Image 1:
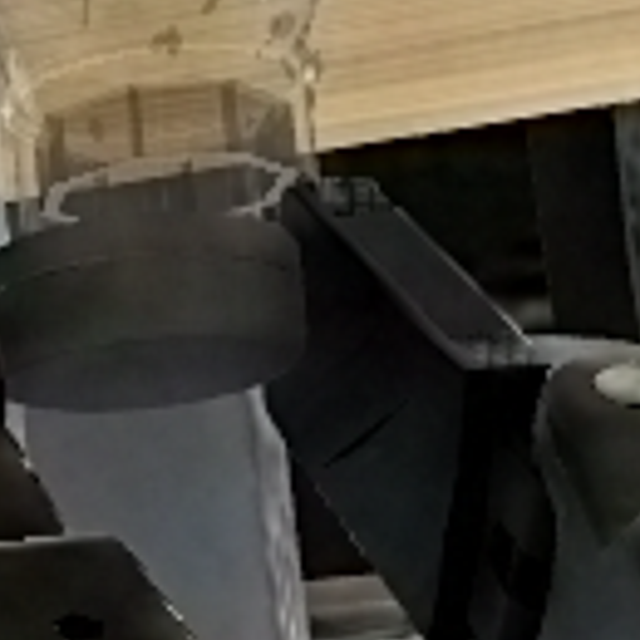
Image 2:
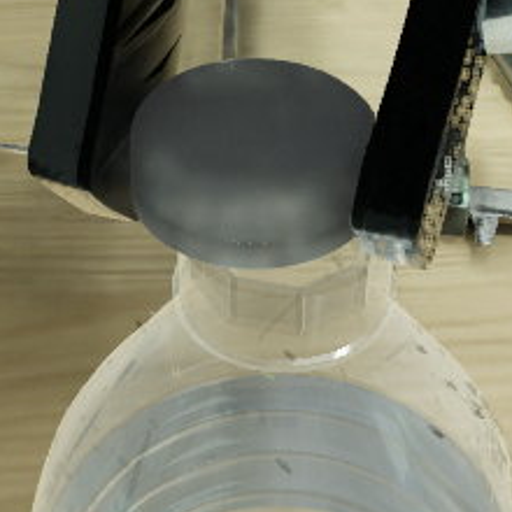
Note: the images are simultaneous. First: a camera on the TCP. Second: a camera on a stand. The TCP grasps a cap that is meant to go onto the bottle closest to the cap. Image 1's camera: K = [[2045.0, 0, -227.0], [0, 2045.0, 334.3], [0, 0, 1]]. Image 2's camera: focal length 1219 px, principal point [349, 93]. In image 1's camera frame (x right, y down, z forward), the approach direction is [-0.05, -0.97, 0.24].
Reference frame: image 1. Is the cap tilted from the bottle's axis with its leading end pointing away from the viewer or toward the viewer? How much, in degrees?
2 deg away
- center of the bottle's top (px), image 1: [167, 194]
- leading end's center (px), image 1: [130, 263]
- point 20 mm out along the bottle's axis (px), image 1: [192, 436]
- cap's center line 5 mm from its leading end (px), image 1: [136, 322]
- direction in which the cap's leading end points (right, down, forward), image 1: [-0.05, -0.96, 0.27]
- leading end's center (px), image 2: [255, 190]
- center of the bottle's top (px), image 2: [286, 229]
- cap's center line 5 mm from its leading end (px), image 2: [256, 152]
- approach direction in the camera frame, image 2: [-0.05, 0.82, 0.57]
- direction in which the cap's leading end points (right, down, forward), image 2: [-0.06, 0.84, 0.55]
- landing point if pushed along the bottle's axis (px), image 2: [255, 228]
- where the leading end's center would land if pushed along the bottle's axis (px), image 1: [124, 199]
